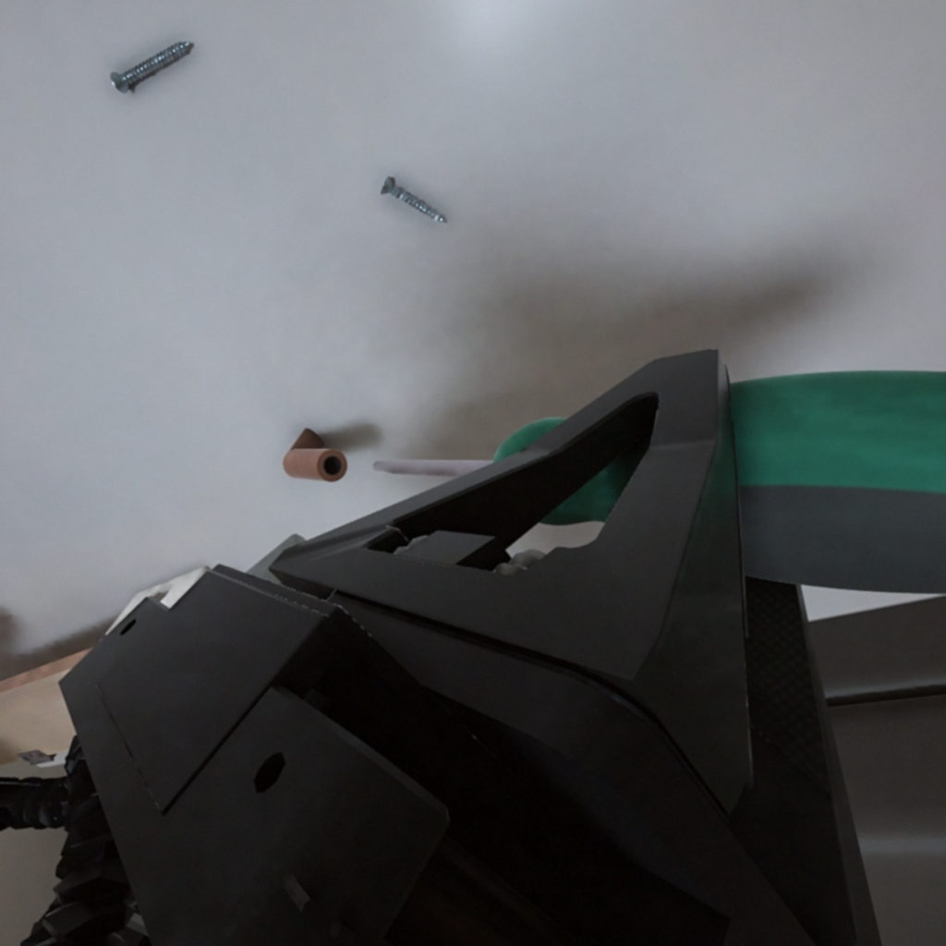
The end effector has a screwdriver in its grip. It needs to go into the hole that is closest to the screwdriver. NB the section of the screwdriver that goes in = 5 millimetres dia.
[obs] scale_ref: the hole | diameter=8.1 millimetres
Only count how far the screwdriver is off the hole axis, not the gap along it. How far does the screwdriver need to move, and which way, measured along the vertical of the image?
1 mm toward the bottom
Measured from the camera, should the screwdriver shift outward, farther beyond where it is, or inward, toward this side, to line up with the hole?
Outward
